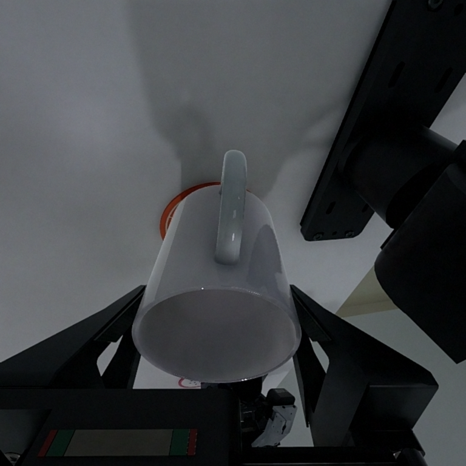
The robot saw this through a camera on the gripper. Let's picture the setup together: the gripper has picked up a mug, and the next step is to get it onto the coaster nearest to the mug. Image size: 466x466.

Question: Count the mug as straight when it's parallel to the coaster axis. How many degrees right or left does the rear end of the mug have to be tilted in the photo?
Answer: 11° right.
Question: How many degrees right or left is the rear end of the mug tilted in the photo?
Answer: 11° left.
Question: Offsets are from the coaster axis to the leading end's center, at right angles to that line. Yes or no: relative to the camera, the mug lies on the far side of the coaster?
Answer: No
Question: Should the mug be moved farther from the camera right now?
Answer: Yes
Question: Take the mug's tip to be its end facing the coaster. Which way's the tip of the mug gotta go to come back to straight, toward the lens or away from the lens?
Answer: Toward
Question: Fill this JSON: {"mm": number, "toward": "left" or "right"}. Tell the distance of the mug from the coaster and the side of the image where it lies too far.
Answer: {"mm": 7.1, "toward": "right"}
